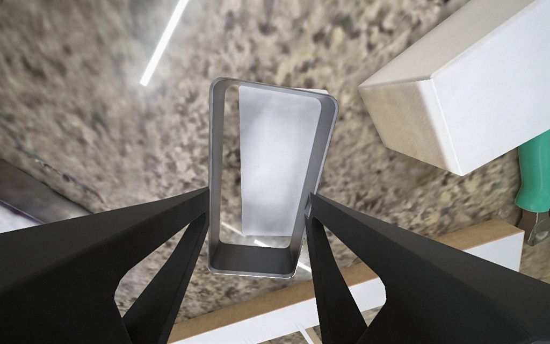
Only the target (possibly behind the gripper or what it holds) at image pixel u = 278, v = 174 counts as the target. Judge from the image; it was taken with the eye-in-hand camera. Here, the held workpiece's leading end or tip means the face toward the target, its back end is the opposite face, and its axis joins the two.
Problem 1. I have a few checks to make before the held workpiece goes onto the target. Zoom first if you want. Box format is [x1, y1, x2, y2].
[120, 0, 460, 340]
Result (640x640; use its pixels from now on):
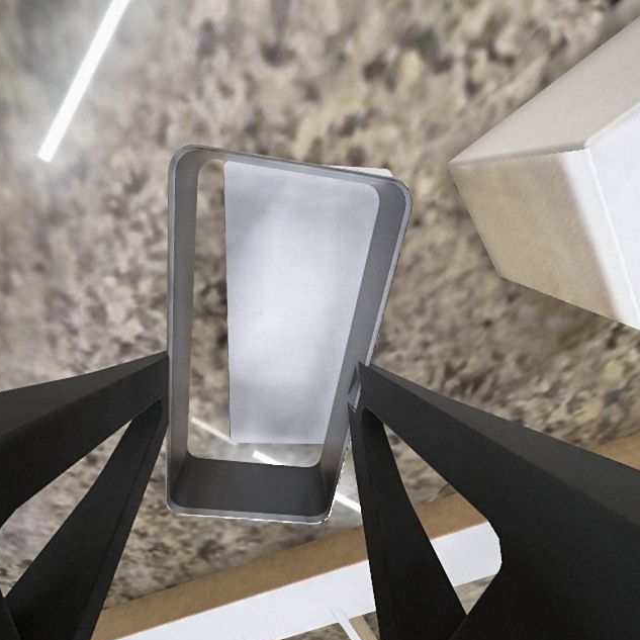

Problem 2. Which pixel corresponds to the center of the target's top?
x=299, y=327

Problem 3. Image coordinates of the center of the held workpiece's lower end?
x=270, y=342

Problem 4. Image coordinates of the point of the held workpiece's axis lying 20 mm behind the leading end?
x=268, y=373

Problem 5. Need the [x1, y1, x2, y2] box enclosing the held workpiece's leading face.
[184, 152, 386, 469]

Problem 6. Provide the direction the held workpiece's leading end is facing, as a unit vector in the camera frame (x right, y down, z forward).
[-0.04, -0.37, 0.93]

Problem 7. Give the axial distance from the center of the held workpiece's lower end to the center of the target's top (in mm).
6.9 mm

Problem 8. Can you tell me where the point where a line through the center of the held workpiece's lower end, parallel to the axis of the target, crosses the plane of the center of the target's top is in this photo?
x=270, y=333

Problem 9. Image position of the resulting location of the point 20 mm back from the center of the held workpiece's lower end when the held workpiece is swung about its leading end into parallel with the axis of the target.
x=268, y=373

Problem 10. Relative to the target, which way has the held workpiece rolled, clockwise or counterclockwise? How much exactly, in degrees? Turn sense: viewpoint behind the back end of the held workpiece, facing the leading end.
clockwise, 5 degrees

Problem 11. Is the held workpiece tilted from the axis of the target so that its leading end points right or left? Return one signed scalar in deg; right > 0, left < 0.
0

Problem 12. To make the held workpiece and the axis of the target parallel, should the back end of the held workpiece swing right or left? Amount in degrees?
0 degrees

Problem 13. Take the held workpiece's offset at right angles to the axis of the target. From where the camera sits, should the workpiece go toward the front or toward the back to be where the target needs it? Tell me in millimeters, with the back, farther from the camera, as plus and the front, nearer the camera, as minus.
-1.8 mm

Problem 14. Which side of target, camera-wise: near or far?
Far.

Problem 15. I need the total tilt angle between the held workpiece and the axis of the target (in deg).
0 degrees
